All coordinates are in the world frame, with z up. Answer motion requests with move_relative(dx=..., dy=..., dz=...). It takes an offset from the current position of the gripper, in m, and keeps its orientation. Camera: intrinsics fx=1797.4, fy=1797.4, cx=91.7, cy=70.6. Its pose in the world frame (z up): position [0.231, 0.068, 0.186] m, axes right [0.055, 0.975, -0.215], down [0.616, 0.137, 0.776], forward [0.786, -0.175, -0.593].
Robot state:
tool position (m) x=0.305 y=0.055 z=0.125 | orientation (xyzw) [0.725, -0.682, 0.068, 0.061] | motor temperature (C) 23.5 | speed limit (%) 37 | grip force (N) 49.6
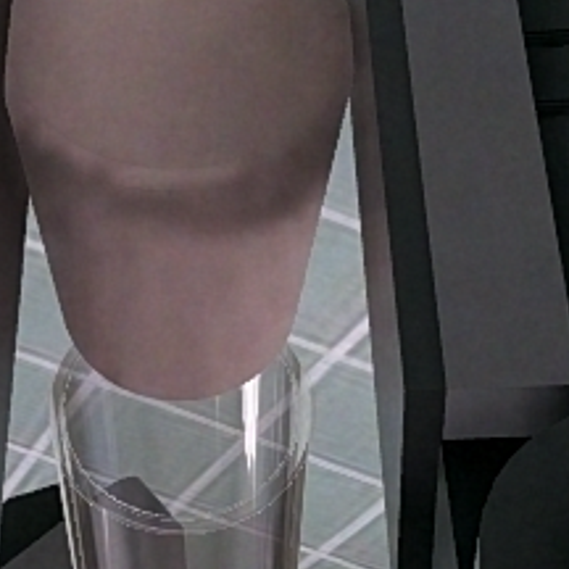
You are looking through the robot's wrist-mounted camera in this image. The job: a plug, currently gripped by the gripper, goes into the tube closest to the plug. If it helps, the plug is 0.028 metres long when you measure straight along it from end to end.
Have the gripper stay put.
move_relative(dx=0.000, dy=0.000, dz=0.000)
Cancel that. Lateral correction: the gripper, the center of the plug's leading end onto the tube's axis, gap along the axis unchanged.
move_relative(dx=0.000, dy=0.000, dz=0.000)
